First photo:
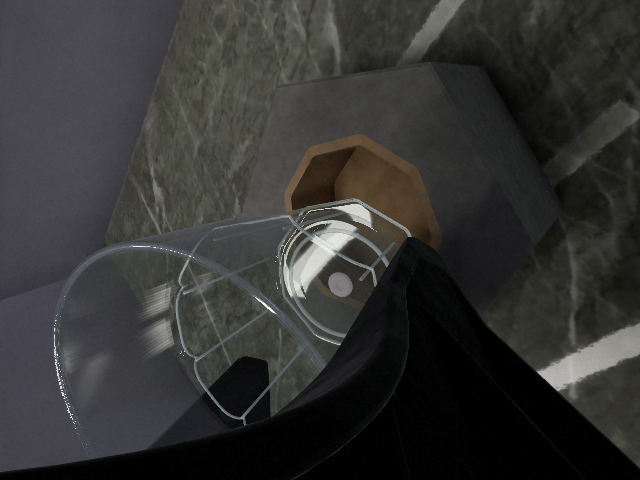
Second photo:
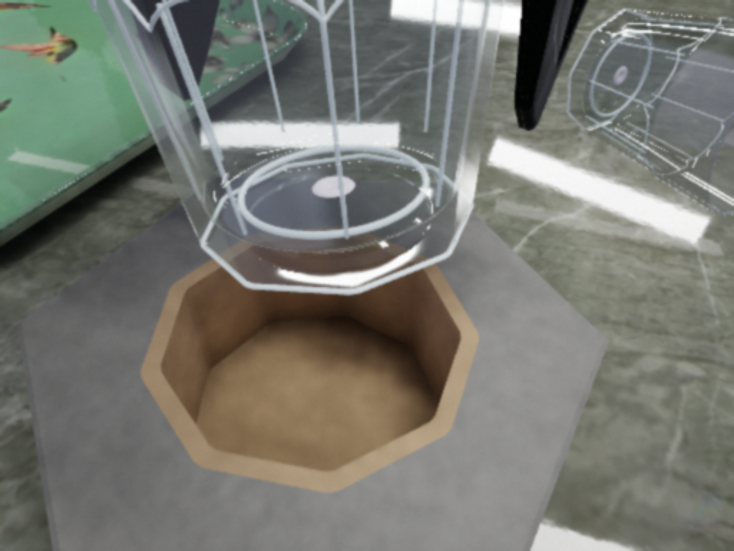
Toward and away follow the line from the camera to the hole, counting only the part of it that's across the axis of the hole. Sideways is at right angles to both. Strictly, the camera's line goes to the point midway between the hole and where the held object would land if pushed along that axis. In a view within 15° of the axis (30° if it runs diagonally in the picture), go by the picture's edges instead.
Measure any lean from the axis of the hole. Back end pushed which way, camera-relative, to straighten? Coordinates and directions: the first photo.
Away from the camera.
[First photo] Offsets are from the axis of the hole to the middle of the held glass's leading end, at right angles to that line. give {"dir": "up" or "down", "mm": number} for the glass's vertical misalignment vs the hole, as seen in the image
{"dir": "down", "mm": 17}
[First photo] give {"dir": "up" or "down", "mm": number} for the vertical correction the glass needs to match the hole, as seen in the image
{"dir": "up", "mm": 17}
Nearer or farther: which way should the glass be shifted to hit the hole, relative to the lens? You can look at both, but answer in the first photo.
Farther
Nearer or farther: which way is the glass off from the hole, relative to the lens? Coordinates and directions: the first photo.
Nearer
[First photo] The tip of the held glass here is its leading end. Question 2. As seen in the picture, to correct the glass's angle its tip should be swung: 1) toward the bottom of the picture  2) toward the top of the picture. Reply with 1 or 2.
1
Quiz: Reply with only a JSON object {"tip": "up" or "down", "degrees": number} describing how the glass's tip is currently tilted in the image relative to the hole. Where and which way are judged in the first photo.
{"tip": "up", "degrees": 5.1}
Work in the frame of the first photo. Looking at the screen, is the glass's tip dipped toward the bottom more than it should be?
No
